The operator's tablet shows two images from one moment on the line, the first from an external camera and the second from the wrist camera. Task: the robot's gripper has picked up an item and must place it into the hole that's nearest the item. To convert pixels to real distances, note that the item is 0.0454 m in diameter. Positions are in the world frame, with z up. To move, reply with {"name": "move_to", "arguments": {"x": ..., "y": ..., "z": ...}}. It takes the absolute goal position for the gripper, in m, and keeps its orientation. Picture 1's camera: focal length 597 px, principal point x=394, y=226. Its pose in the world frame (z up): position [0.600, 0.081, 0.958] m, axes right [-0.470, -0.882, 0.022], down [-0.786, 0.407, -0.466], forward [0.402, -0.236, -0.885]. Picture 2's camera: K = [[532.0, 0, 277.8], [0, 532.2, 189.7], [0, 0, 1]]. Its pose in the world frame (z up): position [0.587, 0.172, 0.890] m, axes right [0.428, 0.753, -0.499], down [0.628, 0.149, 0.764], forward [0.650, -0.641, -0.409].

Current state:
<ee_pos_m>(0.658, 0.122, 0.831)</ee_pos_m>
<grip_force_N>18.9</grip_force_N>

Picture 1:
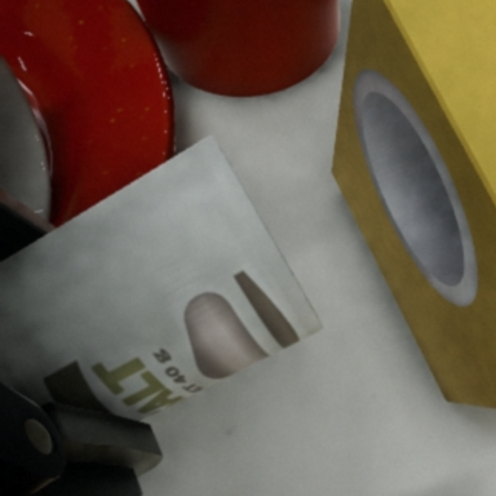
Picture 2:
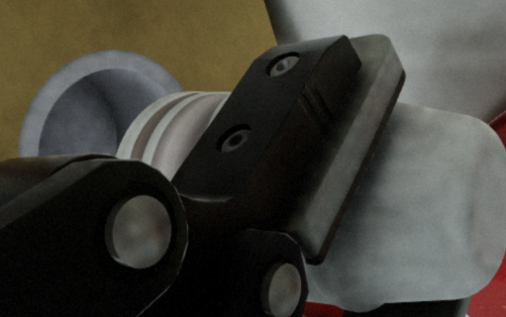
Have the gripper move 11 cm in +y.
{"name": "move_to", "arguments": {"x": 0.658, "y": 0.232, "z": 0.831}}

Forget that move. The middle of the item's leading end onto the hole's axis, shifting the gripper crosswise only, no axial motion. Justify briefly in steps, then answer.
Now at (0.658, 0.122, 0.831)
Move by (-0.003, 0.000, -0.004)
x: 0.658 - 0.003 = 0.655
y: 0.122 + 0.000 = 0.122
z: 0.831 - 0.004 = 0.827
So: {"name": "move_to", "arguments": {"x": 0.655, "y": 0.122, "z": 0.827}}
